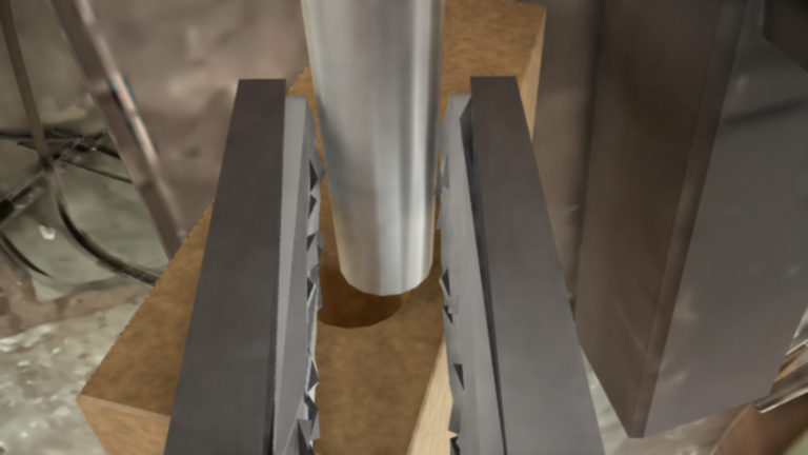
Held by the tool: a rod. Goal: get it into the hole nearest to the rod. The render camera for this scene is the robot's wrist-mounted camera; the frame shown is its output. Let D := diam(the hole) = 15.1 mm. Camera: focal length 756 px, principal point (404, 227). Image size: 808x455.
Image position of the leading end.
(386, 269)

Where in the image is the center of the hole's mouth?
(354, 283)

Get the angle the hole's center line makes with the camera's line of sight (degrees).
43

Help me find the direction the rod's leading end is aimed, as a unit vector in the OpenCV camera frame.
[0.02, 0.73, 0.69]

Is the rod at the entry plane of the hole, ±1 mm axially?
No

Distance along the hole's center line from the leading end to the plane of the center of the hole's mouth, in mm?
8.3 mm

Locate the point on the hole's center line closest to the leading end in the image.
(349, 239)

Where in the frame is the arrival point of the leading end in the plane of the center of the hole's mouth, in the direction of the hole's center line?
(389, 313)

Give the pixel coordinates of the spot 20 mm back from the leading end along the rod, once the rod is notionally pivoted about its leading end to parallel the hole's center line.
(377, 136)

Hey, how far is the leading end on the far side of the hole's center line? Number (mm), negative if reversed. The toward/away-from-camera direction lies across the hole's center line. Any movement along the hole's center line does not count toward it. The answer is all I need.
-5.7

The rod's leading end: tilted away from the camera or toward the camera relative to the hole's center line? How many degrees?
0 degrees

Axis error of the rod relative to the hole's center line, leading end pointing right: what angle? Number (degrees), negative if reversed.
-1
